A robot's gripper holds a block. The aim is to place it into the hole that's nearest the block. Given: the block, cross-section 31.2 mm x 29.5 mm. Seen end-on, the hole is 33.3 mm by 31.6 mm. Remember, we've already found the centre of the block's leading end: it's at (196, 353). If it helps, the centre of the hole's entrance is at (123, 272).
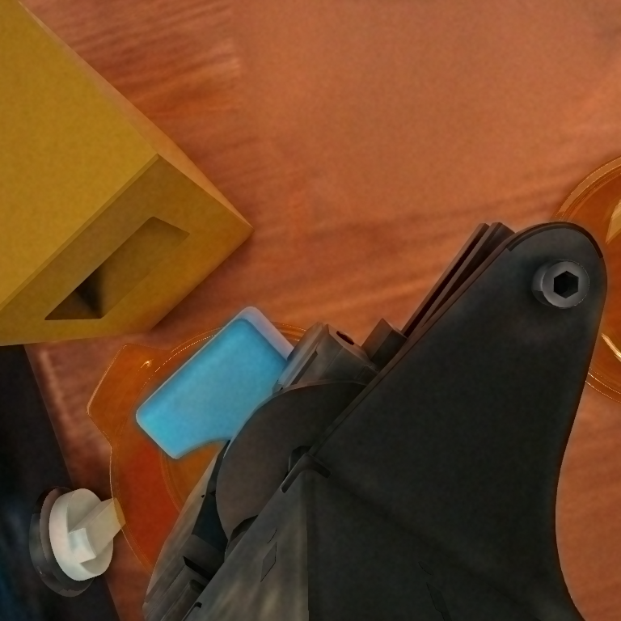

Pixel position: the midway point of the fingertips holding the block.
(306, 425)
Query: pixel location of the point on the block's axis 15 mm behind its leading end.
(242, 401)
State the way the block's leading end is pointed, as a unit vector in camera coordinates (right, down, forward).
[-0.68, -0.73, -0.08]
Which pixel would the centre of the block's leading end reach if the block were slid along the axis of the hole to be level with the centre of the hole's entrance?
(115, 264)
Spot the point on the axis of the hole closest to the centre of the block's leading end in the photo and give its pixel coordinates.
(199, 357)
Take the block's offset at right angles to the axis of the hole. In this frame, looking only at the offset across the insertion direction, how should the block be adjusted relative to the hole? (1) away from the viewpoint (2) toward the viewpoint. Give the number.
1
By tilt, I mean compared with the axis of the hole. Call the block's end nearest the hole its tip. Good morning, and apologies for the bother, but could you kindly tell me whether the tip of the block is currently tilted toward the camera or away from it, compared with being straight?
Toward
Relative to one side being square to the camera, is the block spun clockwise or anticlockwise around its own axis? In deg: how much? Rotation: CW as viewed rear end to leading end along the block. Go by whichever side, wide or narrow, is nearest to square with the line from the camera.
Anticlockwise, 13°
